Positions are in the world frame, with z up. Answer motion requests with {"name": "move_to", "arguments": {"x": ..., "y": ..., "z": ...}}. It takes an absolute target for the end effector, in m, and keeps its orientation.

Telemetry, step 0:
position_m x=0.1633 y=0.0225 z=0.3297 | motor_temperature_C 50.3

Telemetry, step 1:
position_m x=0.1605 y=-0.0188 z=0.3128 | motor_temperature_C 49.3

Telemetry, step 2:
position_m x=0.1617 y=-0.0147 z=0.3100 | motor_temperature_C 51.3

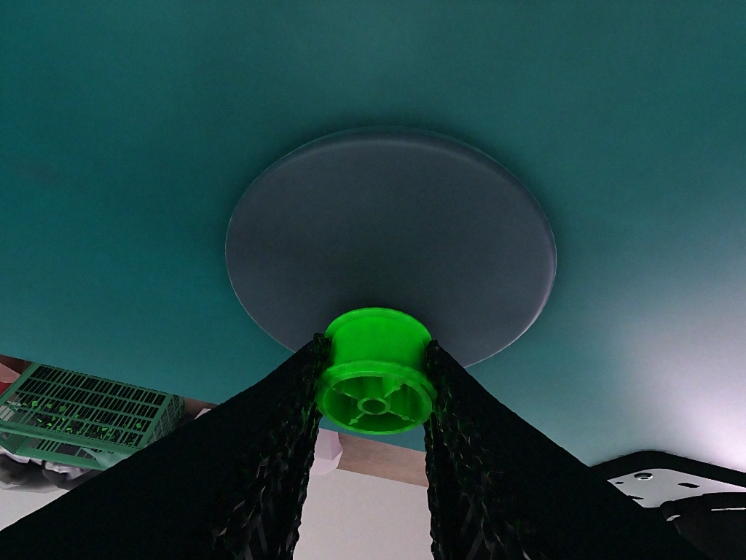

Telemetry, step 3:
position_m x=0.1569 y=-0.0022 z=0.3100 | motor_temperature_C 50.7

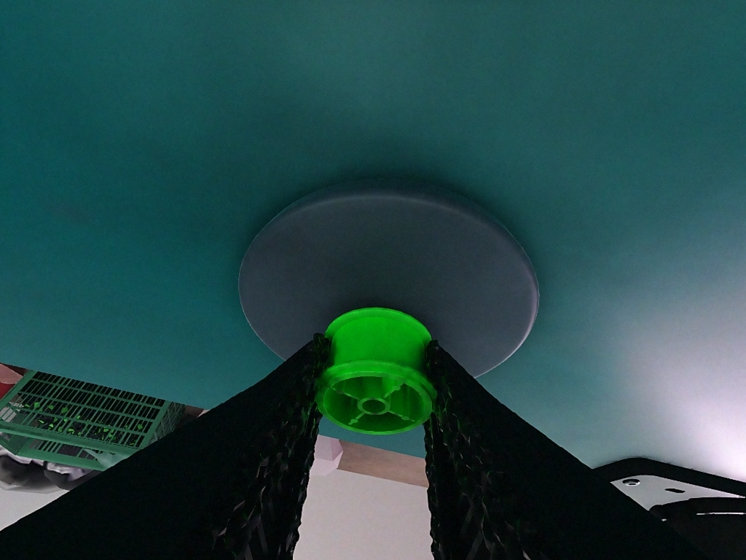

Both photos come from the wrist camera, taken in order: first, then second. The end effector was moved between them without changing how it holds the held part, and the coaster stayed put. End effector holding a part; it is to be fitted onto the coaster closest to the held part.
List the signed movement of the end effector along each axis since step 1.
x=-0.0036 y=0.0166 z=-0.0028
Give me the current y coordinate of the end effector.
-0.0022
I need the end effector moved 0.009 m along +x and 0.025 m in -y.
{"name": "move_to", "arguments": {"x": 0.1659, "y": -0.0272, "z": 0.3100}}
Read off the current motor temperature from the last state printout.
50.7 C
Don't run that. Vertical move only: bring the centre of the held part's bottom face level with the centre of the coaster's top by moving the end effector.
{"name": "move_to", "arguments": {"x": 0.1569, "y": -0.0022, "z": 0.3010}}
